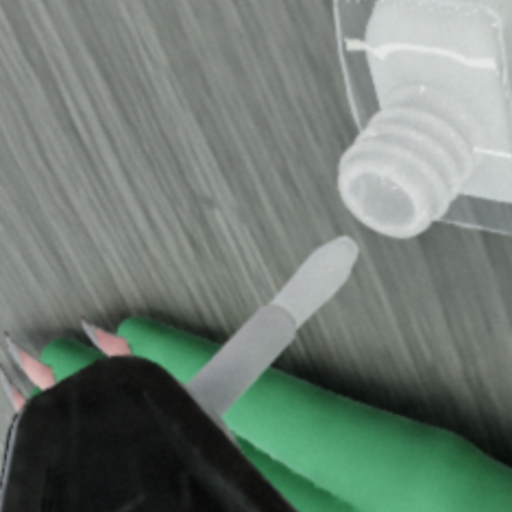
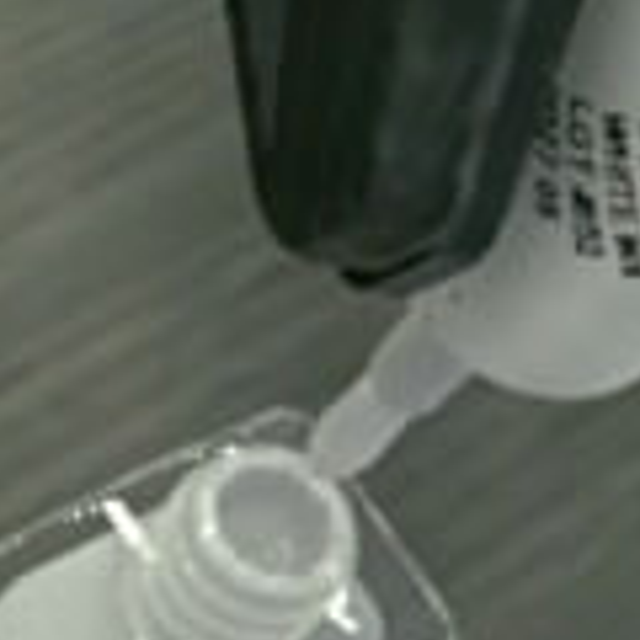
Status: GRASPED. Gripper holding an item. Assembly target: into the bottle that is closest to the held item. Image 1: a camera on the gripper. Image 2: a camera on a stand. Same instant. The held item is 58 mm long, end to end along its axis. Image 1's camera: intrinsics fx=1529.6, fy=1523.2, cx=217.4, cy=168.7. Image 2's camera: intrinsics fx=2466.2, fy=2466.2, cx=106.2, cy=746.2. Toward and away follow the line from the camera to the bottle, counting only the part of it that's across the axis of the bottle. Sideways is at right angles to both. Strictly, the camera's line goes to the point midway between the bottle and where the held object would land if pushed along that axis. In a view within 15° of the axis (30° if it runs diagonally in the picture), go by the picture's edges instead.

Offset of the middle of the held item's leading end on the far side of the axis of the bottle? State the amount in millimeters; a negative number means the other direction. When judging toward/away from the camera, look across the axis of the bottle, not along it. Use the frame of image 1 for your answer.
0
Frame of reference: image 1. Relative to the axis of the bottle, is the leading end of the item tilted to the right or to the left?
right
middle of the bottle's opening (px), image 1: [381, 201]
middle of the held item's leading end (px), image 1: [349, 245]
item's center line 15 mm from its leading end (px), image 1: [259, 342]
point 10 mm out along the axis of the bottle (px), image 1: [332, 267]
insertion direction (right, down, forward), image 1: [0.53, -0.63, 0.56]
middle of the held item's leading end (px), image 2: [320, 466]
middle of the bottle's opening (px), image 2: [276, 518]
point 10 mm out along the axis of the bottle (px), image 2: [340, 437]
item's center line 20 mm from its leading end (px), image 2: [471, 310]
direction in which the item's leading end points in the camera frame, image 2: [-0.29, 0.28, 0.91]
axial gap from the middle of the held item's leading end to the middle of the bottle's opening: 7 mm
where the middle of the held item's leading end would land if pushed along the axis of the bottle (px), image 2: [279, 518]
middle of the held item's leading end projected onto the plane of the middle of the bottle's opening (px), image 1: [380, 202]
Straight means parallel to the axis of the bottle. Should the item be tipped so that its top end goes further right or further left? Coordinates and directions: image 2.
left
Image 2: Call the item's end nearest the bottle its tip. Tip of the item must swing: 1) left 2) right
2
